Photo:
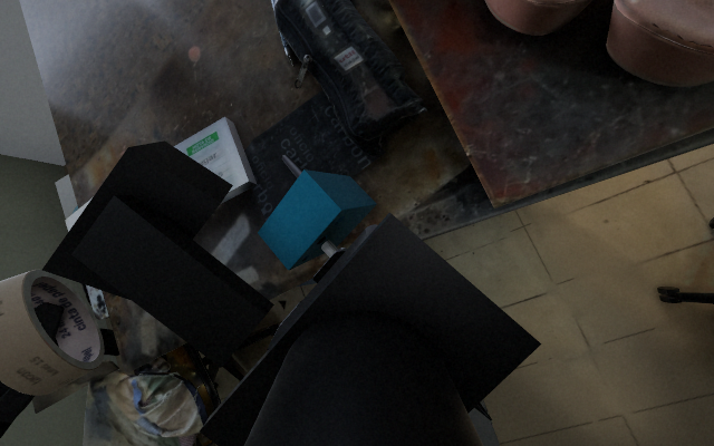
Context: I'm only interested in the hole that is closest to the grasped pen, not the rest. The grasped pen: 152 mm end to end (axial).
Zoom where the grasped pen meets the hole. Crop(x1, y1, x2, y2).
crop(260, 180, 380, 300)
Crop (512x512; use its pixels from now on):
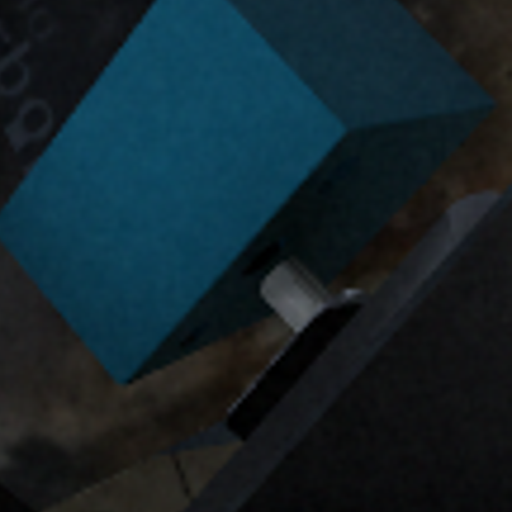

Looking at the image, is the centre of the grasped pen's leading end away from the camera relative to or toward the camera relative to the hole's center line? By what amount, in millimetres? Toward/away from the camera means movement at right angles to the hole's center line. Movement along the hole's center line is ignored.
Unclear from this view: probably between 5.0 mm toward and 13.0 mm away. A closer look or another angle would help.

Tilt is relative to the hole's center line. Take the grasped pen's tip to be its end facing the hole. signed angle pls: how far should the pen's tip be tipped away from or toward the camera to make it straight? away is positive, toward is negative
-12°

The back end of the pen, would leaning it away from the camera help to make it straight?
Yes
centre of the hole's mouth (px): x=264, y=257
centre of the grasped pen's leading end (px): x=281, y=276
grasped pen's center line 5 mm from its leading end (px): x=297, y=294
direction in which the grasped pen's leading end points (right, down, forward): [-0.68, -0.64, 0.37]
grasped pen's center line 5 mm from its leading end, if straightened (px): x=298, y=296
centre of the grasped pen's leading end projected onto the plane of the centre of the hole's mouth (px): x=264, y=258
